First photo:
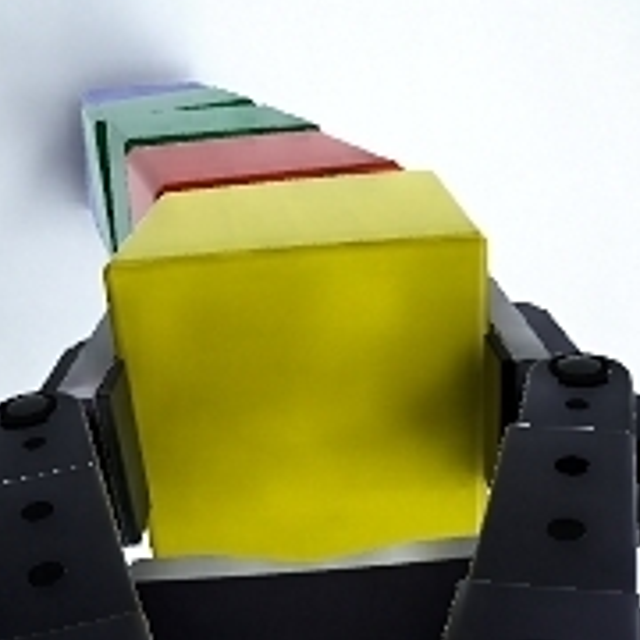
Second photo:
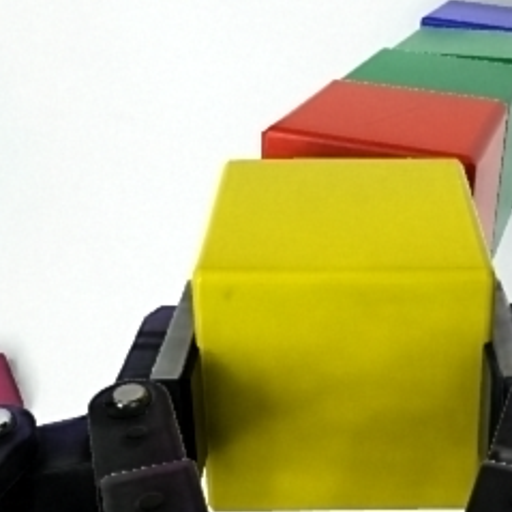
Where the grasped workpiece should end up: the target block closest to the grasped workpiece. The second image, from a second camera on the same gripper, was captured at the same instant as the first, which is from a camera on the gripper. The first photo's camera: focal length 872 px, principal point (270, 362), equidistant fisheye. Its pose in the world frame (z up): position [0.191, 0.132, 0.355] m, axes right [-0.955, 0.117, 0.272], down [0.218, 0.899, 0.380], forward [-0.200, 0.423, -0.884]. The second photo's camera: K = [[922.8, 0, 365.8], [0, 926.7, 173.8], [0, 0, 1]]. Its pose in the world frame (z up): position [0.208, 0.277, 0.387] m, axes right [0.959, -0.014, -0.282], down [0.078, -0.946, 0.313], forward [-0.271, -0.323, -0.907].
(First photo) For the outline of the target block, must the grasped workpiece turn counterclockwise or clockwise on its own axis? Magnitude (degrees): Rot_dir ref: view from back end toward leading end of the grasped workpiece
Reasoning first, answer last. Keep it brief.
Across its leading end, its midline runs from (175, 321) to (442, 298)
Matched to the target block, that would run from (174, 315) to (442, 305)
So it's rolled about 3° counterclockwise
Answer: Clockwise, 3°
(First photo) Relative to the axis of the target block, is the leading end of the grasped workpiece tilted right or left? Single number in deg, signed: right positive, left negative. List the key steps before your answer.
Leading end at (308, 309)
50 mm back along its center line: (313, 432)
If it were straight, that would be at (421, 430)
The difference has a component of 103.3 px left
At about 6.95 px/mm, that's 103.3 / 6.95 = 14.9 mm
Its back end leans asin(14.9 / 50) = 17° that way, so its leading end points right
Answer: 17
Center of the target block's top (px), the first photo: (290, 295)
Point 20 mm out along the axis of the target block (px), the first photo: (324, 331)
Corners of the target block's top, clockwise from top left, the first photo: (153, 187), (408, 162), (405, 388), (176, 427)
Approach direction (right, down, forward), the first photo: [-0.27, -0.38, 0.88]
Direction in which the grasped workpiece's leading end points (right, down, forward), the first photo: [0.03, -0.38, 0.92]
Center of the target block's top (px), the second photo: (358, 247)
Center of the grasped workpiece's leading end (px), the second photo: (343, 263)
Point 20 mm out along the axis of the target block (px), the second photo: (330, 284)
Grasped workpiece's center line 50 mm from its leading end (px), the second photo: (340, 399)
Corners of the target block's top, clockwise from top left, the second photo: (258, 129), (476, 161), (455, 362), (255, 321)
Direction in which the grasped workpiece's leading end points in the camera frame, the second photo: [-0.01, -0.37, 0.93]
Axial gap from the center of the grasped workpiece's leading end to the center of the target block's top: 9.1 mm
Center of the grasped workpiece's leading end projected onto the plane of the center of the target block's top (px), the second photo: (355, 247)
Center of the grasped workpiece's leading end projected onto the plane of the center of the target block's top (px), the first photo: (294, 294)
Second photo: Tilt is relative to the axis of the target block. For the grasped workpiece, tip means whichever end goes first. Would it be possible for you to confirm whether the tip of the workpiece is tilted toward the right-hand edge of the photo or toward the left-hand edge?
It is tilted toward the left-hand edge.
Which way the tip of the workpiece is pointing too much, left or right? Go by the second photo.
It points too much to the left.
